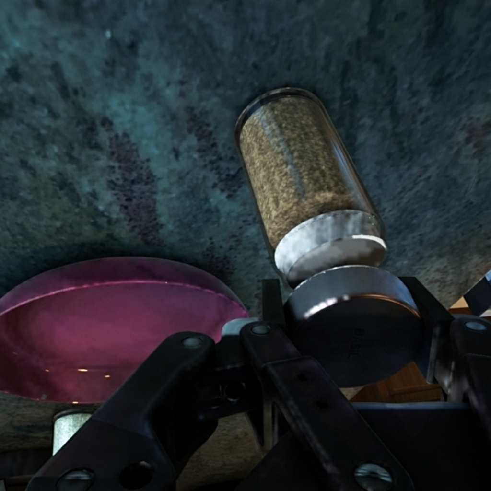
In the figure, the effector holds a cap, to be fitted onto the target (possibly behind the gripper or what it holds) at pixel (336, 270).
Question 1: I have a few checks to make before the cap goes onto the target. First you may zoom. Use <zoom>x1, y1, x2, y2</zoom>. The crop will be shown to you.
<zoom>220, 200, 430, 410</zoom>
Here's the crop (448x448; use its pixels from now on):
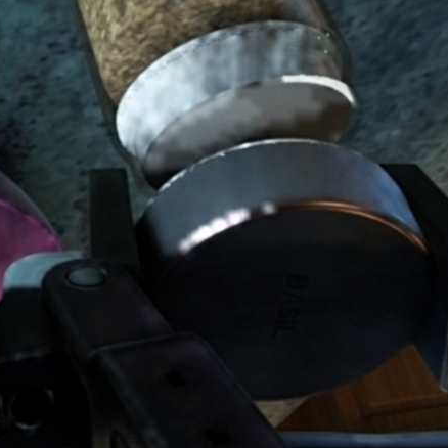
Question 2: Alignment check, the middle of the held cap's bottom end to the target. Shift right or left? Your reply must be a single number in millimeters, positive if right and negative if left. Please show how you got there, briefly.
Leading end at (265, 245), target at (248, 149)
Gap along the axis ≈ 17.5 mm
Pushed straight on, it lands at (232, 154)
Its miss has a component of 17.1 px left
Scale that way ≈ 5.96 px/mm
Offset = 17.1 / 5.96 = 2.9 mm
Answer: 2.9
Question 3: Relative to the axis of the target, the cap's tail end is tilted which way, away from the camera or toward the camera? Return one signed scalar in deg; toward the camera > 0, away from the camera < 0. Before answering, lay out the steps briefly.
If it were straight, the cap would be seen about 67° from end-on
It's seen about 48° from end-on
Its tail end leans 67 - 48 = 19° toward the camera, so its leading end points away from the camera
Answer: 19
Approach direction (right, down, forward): [-0.20, -0.79, 0.58]
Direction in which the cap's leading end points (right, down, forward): [-0.03, -0.60, 0.80]
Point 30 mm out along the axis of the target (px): (311, 312)
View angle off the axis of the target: 61 degrees
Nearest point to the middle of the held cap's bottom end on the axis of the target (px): (283, 239)
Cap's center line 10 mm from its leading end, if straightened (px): (287, 302)
